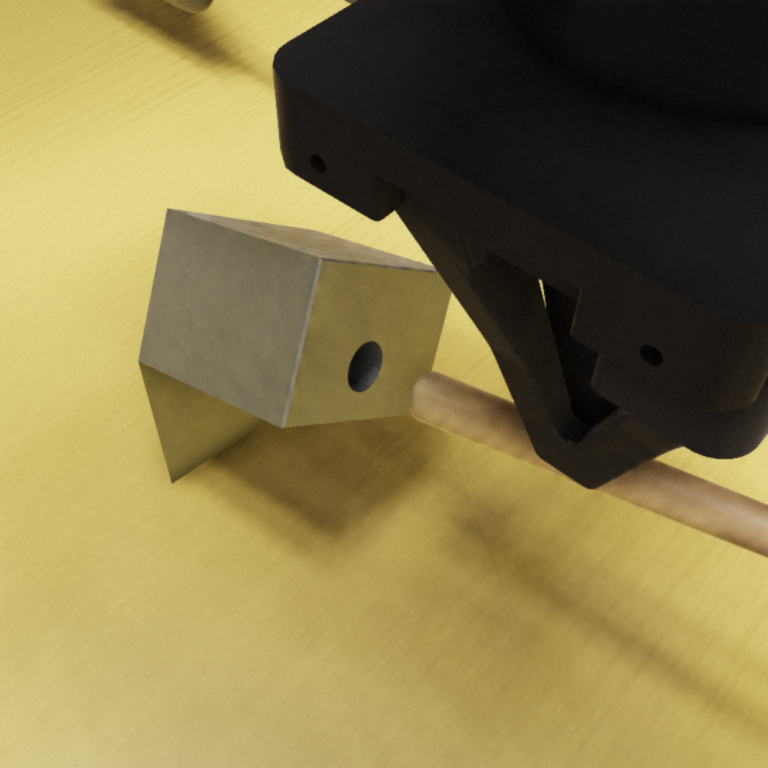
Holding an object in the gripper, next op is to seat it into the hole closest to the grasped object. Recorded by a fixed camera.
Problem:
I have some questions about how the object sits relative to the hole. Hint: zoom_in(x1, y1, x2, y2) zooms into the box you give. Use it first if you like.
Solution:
zoom_in(310, 230, 550, 470)
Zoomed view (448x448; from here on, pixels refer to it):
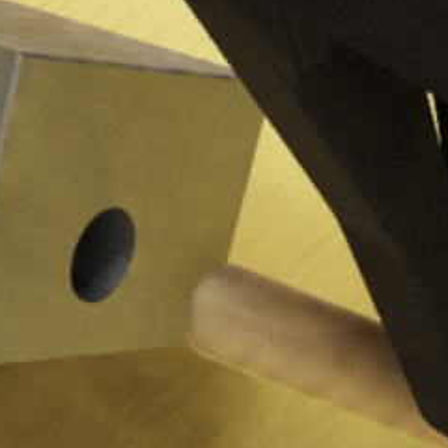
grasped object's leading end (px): (207, 304)
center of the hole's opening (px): (103, 255)
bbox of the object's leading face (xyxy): [177, 260, 235, 348]
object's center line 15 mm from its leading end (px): (305, 344)
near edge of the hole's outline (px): (76, 244)
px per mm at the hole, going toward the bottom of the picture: 7.9
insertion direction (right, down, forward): [-0.78, -0.31, 0.55]
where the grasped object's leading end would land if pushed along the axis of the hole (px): (120, 270)
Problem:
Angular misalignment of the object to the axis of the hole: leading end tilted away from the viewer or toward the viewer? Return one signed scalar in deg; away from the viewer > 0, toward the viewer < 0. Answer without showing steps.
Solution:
1
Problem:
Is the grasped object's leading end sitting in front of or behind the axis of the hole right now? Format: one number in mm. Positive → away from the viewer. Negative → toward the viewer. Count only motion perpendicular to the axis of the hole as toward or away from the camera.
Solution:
5
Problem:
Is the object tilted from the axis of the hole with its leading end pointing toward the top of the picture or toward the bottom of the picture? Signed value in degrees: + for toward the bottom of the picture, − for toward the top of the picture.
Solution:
0
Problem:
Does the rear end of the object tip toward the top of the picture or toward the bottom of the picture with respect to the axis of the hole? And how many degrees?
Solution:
0°
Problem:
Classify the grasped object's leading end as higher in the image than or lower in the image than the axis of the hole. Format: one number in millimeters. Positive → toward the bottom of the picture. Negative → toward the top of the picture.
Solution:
1
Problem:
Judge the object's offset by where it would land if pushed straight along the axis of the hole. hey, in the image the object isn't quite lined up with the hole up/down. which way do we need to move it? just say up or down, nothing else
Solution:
up
